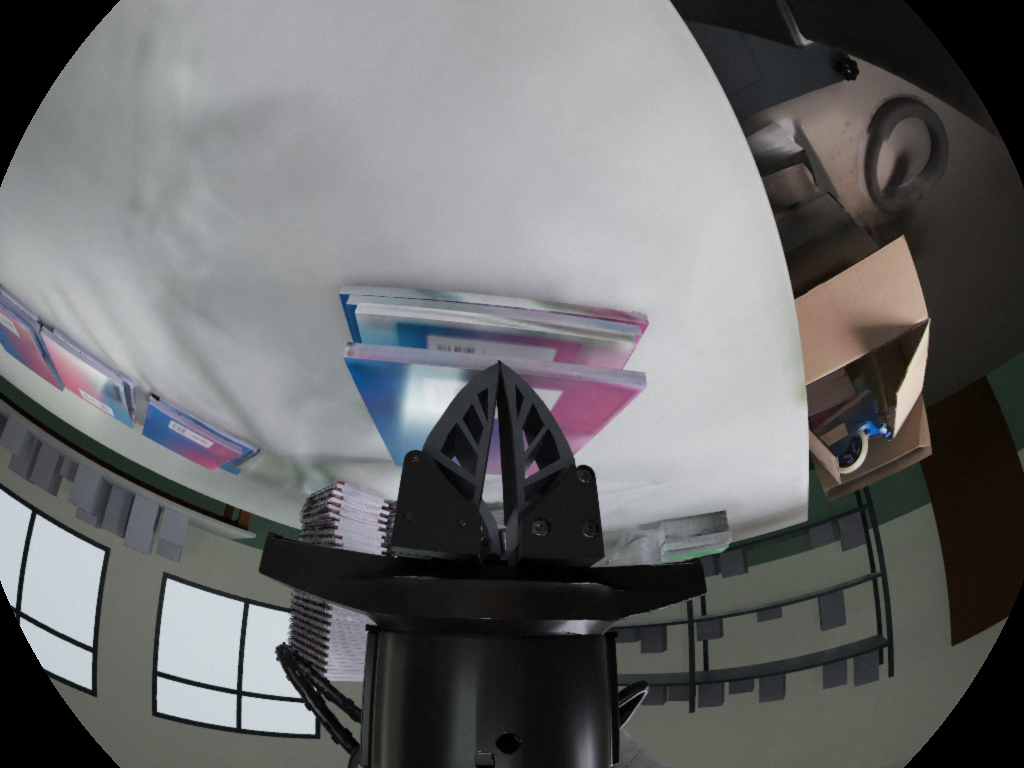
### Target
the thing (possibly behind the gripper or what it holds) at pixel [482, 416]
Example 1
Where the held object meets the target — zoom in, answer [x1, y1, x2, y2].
[180, 90, 690, 600]
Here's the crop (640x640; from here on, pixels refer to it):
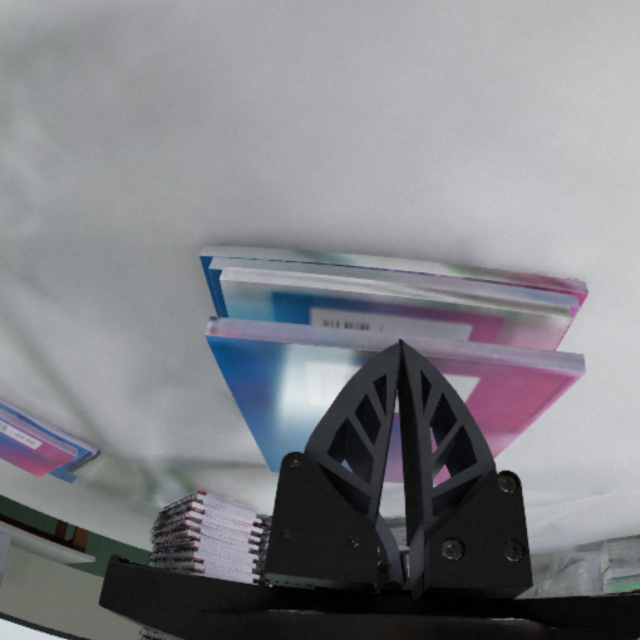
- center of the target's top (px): (379, 410)
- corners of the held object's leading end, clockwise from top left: (209, 316), (583, 354), (462, 476), (272, 461)
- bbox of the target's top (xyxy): [218, 278, 572, 478]
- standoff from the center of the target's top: 16.2 mm
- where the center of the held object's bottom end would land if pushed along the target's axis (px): (381, 400)

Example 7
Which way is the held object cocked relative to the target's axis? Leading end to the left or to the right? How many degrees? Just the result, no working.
1 degree left

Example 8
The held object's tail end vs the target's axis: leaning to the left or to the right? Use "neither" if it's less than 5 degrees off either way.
neither

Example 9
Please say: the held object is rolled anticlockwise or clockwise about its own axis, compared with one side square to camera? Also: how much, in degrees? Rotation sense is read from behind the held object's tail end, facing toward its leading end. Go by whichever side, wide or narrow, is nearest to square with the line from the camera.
4 degrees clockwise

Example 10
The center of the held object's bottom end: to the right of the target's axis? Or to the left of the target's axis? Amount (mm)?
0.6 mm right

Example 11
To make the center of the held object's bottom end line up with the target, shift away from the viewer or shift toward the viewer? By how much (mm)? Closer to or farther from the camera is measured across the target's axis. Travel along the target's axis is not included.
11.4 mm away

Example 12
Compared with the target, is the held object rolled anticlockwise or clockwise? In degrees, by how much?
1 degree clockwise

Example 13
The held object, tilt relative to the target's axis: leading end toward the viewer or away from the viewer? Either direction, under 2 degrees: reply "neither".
toward

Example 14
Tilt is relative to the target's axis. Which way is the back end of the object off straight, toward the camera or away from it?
Away from the camera, by 7°.
